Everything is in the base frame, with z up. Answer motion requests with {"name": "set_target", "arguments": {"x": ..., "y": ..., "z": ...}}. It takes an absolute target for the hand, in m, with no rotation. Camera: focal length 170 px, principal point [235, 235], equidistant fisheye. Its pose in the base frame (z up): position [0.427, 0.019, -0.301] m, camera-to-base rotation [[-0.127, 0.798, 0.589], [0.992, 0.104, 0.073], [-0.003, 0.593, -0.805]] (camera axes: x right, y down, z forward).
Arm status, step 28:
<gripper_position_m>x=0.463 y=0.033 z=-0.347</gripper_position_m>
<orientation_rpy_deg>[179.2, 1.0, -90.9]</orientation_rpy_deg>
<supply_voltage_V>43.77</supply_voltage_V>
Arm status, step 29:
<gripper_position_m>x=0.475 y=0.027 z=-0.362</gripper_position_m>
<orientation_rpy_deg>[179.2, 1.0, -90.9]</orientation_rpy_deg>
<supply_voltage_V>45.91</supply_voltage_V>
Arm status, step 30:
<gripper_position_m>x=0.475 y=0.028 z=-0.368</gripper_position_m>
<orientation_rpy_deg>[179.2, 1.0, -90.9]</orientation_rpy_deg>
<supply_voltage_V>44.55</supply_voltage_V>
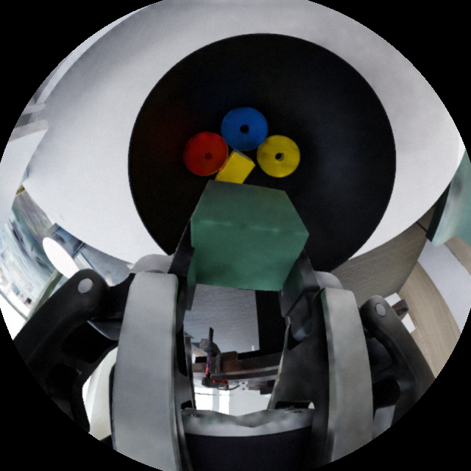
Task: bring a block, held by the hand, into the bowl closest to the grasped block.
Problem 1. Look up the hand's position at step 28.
x=0.463 y=0.033 z=-0.347
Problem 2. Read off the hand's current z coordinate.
-0.368 m
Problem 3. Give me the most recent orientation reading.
[179.2, 1.0, -90.9]
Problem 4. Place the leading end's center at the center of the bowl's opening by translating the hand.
{"name": "set_target", "arguments": {"x": 0.463, "y": 0.047, "z": -0.374}}
